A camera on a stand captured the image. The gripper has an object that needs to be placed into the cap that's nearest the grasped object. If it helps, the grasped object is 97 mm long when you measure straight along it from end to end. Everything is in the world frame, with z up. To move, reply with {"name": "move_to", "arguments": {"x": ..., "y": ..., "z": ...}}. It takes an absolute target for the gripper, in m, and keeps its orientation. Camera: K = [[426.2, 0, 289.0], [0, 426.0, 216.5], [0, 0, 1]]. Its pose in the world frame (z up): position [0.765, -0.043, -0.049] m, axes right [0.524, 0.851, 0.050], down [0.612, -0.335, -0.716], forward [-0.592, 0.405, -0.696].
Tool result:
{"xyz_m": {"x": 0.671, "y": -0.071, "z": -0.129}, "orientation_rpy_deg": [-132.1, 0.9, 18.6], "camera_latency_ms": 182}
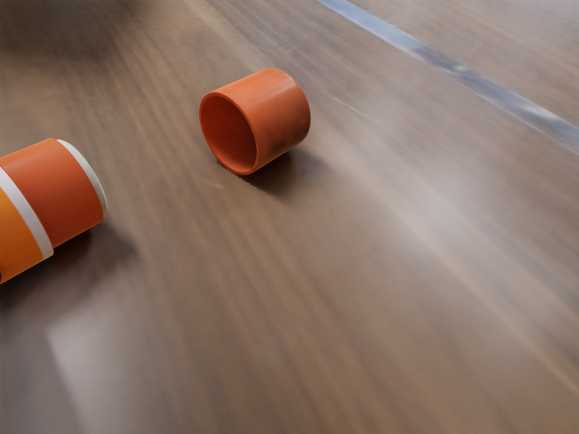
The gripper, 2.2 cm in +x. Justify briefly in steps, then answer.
Now at {"x": 0.671, "y": -0.071, "z": -0.129}
Move by {"x": 0.022, "y": 0.000, "z": 0.000}
x: 0.671 + 0.022 = 0.693
y: -0.071 + 0.000 = -0.071
z: -0.129 + 0.000 = -0.129
So: {"name": "move_to", "arguments": {"x": 0.693, "y": -0.071, "z": -0.129}}

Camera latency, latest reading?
182 ms

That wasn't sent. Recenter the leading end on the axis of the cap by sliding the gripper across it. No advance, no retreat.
{"name": "move_to", "arguments": {"x": 0.682, "y": -0.068, "z": -0.129}}
